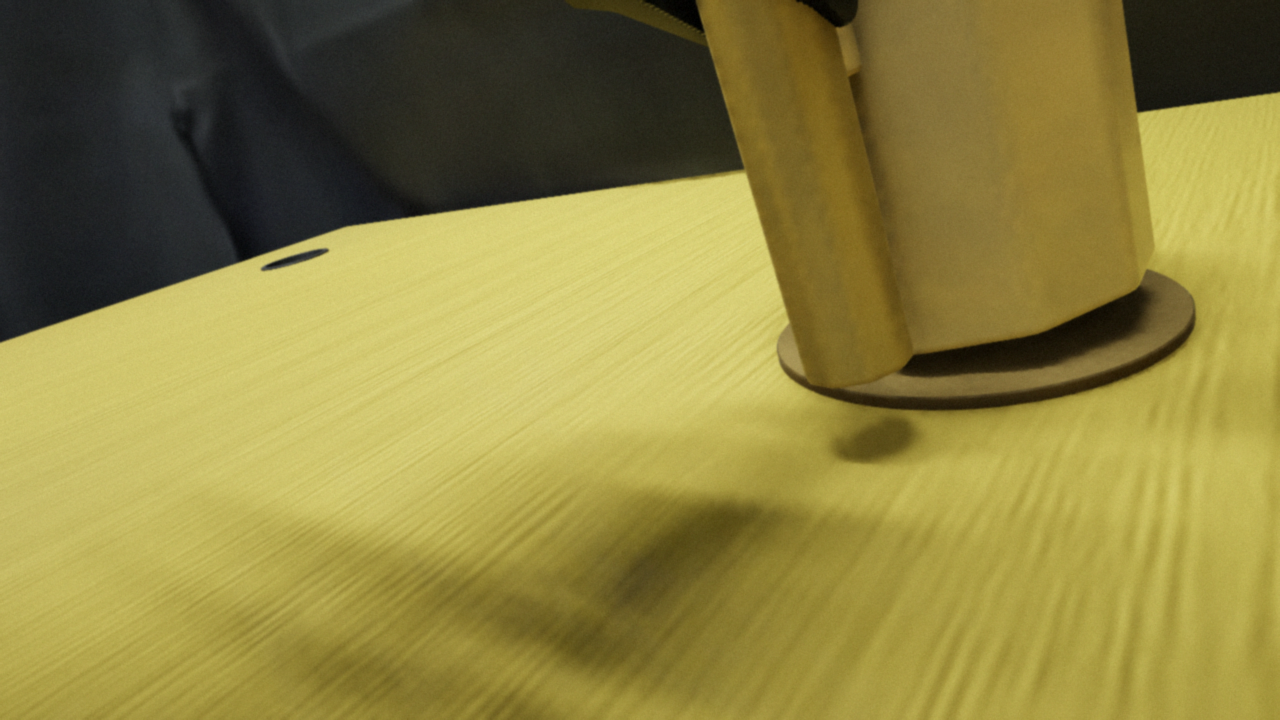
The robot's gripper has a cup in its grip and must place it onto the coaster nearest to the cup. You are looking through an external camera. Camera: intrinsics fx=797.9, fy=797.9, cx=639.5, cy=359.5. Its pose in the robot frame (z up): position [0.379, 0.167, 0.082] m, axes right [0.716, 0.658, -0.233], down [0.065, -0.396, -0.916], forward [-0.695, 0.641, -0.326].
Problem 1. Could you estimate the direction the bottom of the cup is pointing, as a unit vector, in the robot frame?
[0.08, 0.06, -1.00]
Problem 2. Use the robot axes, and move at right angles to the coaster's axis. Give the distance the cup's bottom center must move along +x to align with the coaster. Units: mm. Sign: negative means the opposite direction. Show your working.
Move right ≈ -2.2 mm, along [0.92, 0.40, 0.00]
Move to the far side ≈ 0.5 mm, along [-0.40, 0.92, 0.00]
x: -2.2 × 0.92 + 0.5 × -0.4 = -2.2 mm
Answer: -2.2
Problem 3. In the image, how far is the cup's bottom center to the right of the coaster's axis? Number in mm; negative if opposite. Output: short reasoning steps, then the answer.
Bottom at (970, 285), coaster at (965, 315)
Gap along the axis ≈ 8.1 mm
Pushed straight on, it lands at (973, 314)
Its miss has a component of 8.8 px right
Scale that way ≈ 4.07 px/mm
Offset = 8.8 / 4.07 = 2.2 mm
Answer: 2.2
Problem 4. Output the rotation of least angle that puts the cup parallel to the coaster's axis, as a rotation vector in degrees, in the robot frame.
[-4, 4, 0]
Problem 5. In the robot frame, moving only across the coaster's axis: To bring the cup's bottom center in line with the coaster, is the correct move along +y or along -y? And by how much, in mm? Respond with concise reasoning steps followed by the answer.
Move right ≈ -2.2 mm, along [0.92, 0.40, 0.00]
Move to the far side ≈ 0.5 mm, along [-0.40, 0.92, 0.00]
y: -2.2 × 0.4 + 0.5 × 0.92 = -0.4 mm
Answer: 0.4 mm -y
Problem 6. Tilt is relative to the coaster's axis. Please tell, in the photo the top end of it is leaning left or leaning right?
left
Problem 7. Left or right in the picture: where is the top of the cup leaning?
Left
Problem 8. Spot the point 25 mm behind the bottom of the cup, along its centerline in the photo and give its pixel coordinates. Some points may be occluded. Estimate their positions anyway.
(951, 194)
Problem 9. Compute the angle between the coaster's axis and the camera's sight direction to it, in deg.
70
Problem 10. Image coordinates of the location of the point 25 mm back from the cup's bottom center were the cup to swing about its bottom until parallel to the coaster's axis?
(961, 192)
